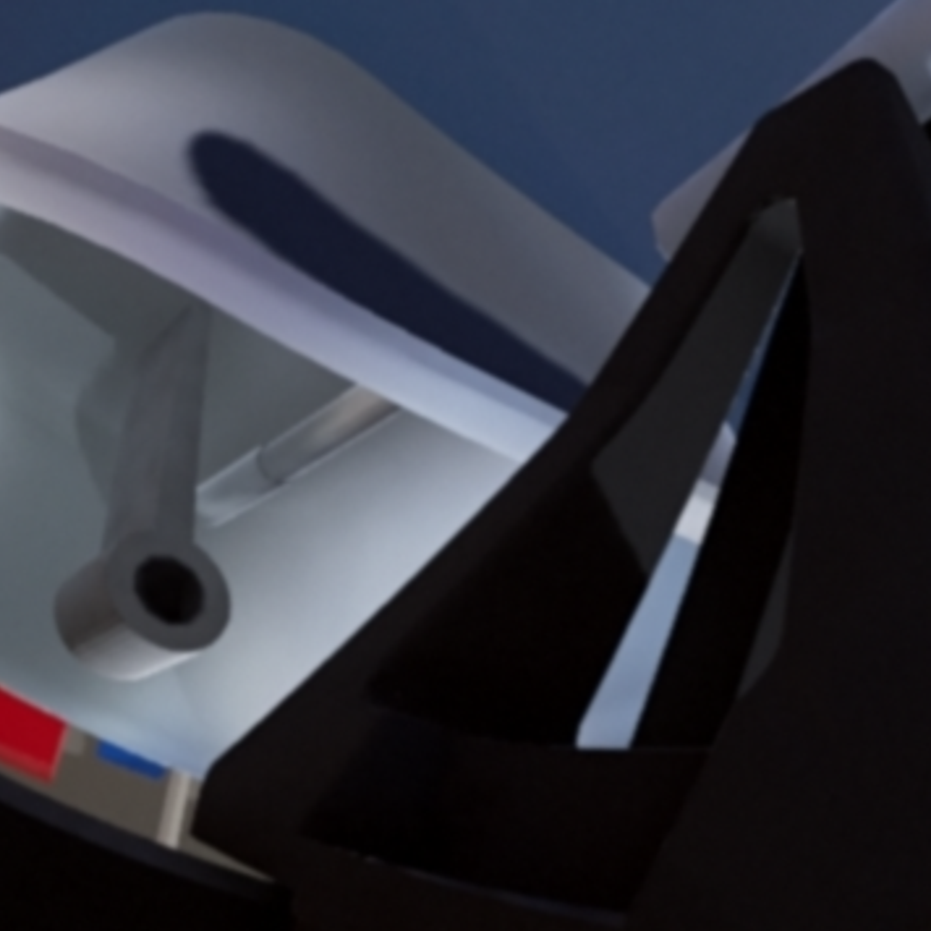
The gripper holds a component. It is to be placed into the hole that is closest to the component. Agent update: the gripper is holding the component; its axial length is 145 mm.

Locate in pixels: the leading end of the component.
[680, 249]
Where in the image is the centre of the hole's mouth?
[170, 590]
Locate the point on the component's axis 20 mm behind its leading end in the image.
[819, 139]
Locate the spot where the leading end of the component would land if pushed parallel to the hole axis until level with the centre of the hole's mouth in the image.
[190, 578]
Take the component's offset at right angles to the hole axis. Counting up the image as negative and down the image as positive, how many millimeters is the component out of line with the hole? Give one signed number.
-5 mm
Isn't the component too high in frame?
Yes
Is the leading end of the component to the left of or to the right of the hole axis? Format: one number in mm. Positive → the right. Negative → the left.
2
